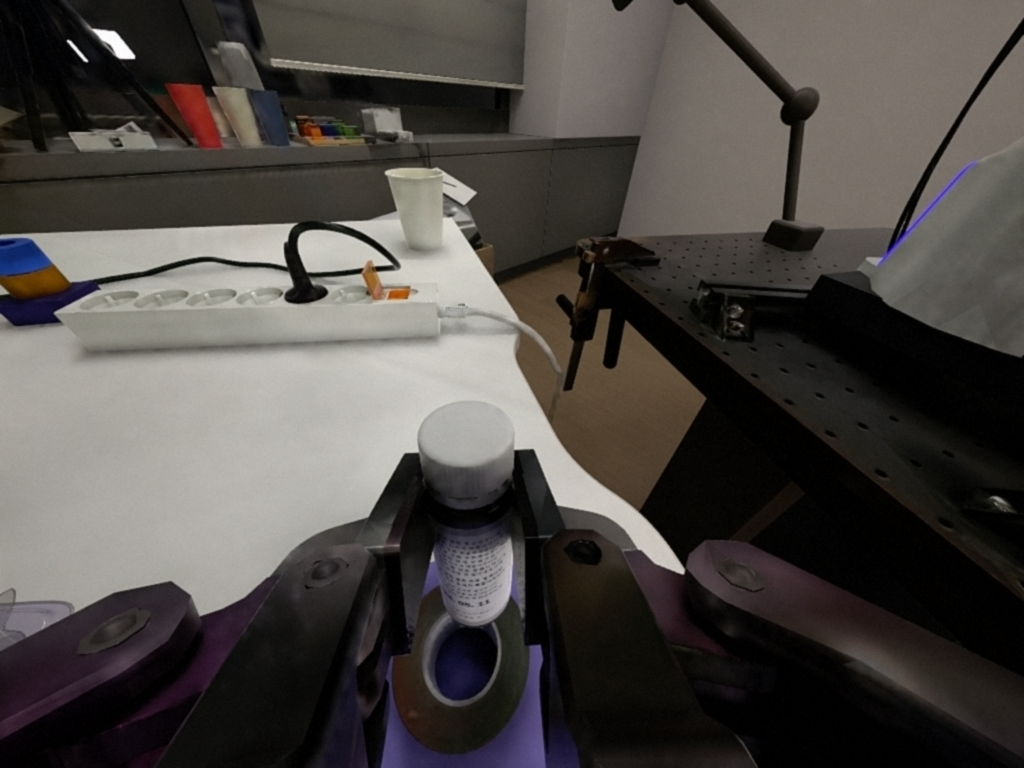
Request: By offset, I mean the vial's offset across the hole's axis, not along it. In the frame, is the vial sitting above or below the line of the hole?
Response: Above
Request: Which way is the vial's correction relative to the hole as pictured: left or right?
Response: Left
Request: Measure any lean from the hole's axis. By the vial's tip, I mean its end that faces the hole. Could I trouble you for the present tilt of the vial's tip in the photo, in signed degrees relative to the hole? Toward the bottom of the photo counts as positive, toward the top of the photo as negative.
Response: +5°
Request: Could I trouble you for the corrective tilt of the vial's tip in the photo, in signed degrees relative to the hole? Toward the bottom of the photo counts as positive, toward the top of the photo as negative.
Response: -5°
